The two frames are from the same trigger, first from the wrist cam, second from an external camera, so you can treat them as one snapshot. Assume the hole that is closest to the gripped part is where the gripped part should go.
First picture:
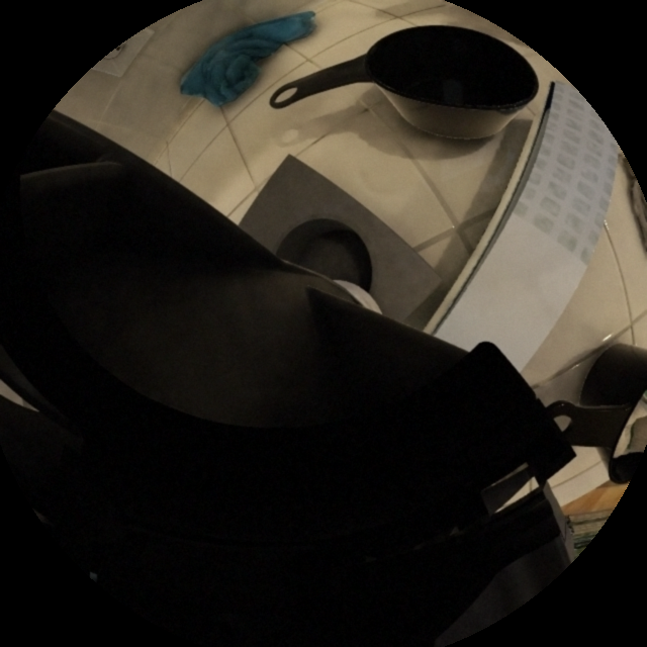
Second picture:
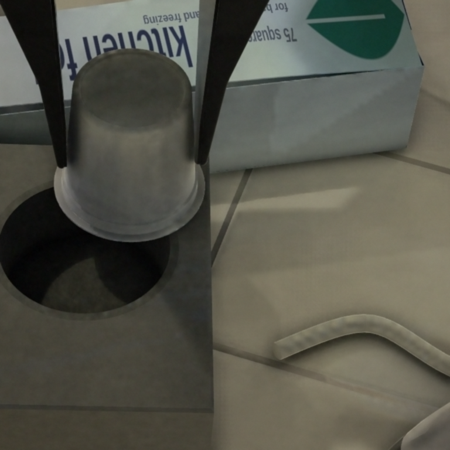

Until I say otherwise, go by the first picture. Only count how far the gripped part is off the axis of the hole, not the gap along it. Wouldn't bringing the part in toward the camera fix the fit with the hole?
No

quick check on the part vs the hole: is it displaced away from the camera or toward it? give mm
toward the camera, 4.6 mm

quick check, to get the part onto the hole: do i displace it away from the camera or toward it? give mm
away from the camera, 4.6 mm

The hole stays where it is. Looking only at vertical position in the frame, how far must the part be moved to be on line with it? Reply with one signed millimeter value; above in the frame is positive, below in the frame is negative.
+30.6 mm

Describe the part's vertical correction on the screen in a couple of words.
Move it up
